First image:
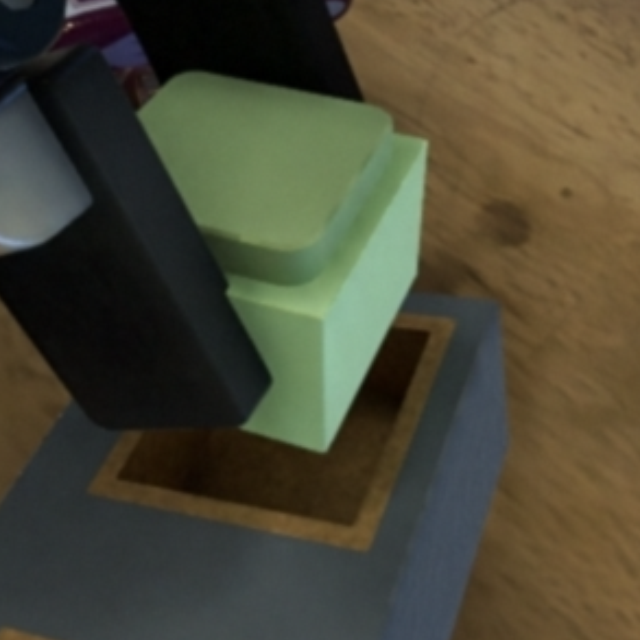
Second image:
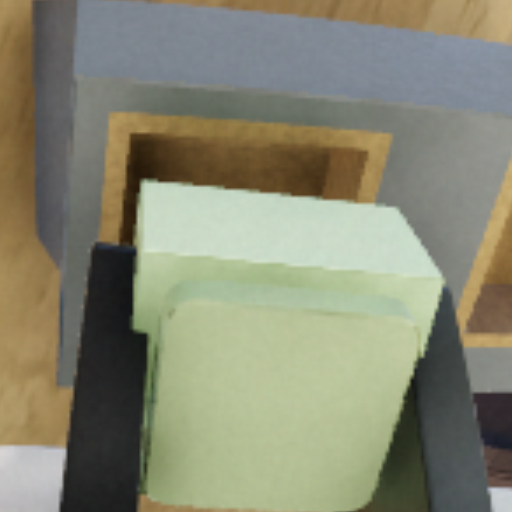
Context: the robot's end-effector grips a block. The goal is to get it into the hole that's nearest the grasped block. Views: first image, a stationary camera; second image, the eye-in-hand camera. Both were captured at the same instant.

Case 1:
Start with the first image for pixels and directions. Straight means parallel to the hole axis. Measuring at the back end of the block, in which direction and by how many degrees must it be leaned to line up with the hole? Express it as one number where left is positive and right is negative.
+10°
